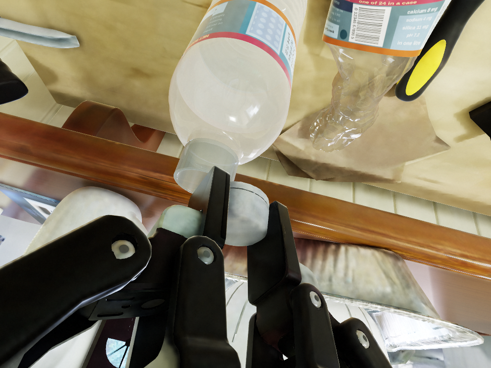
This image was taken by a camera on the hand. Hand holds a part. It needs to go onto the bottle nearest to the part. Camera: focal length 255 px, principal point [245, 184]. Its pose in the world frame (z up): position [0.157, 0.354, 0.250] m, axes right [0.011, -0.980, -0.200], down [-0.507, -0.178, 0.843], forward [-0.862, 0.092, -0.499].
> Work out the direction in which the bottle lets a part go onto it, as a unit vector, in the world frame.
[0.00, 0.00, -1.00]

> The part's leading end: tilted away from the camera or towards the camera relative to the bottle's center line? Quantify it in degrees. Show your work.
Leading end at [238, 201]
10 mm back along its center line: [235, 220]
If it were straight, that would be at [233, 222]
The difference has a component of 1.8 px towards the camera
At about 0.92 px/mm, that's 1.8 / 0.92 = 2.0 mm
Its rear end leans asin(2.0 / 10) = 12° that way, so its leading end points away from the camera
=> Away, 12 deg

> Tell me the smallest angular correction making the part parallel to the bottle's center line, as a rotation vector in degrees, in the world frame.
[-5, -10, 0]

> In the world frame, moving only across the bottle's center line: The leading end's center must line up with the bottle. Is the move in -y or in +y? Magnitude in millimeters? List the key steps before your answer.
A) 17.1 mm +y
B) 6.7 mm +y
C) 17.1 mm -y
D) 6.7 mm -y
Move right ≈ -17.1 mm, along [-0.20, -0.98, 0.00]
Move away from the camera ≈ 1.8 mm, along [-0.98, 0.20, 0.00]
y: -17.1 × -0.98 + 1.8 × 0.2 = 17.1 mm
=> A

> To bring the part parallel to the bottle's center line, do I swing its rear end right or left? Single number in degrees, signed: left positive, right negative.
2
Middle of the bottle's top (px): [202, 185]
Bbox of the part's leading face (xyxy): [208, 180, 269, 218]
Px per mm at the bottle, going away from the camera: 1.0
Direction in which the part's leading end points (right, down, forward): [0.12, -0.75, 0.65]
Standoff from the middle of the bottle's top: 3.5 mm
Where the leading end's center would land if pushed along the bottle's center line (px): [240, 194]
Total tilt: 11 deg
